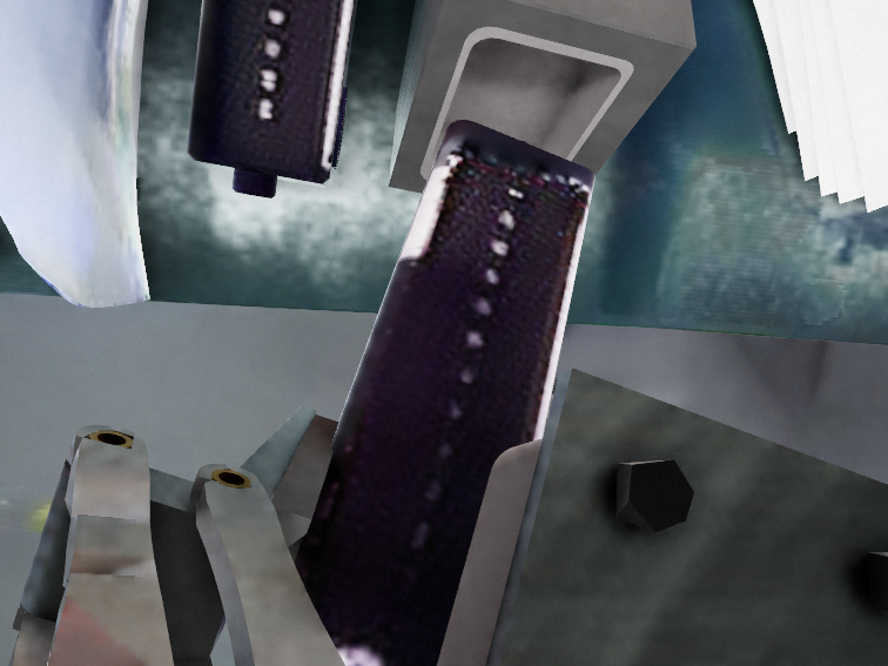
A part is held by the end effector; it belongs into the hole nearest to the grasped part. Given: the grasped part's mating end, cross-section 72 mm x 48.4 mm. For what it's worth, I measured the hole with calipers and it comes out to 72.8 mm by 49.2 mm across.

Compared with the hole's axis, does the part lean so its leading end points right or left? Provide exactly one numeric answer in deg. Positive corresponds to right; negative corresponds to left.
11
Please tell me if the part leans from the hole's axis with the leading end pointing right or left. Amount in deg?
Right, 11°
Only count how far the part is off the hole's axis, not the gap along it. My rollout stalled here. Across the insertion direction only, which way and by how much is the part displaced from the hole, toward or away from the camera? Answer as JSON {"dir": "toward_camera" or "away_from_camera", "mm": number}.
{"dir": "away_from_camera", "mm": 7.1}
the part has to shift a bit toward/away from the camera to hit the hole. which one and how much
toward, 7.1 mm
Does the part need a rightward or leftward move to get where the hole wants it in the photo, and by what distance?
Rightward, 6.9 mm
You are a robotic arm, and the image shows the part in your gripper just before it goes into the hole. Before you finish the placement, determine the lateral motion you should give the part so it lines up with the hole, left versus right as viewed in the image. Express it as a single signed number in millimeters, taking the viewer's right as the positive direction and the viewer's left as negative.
+6.9 mm
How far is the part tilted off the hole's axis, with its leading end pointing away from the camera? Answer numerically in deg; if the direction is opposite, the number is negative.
6
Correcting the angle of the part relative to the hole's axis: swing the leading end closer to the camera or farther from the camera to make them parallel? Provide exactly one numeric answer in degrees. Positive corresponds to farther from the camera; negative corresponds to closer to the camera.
-6
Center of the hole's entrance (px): (512, 129)
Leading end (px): (490, 206)
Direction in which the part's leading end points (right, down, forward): [0.26, -0.85, 0.45]
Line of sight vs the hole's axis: 49°
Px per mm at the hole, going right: 2.8
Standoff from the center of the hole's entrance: 27.9 mm
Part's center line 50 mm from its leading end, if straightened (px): (485, 336)
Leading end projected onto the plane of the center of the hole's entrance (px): (493, 143)
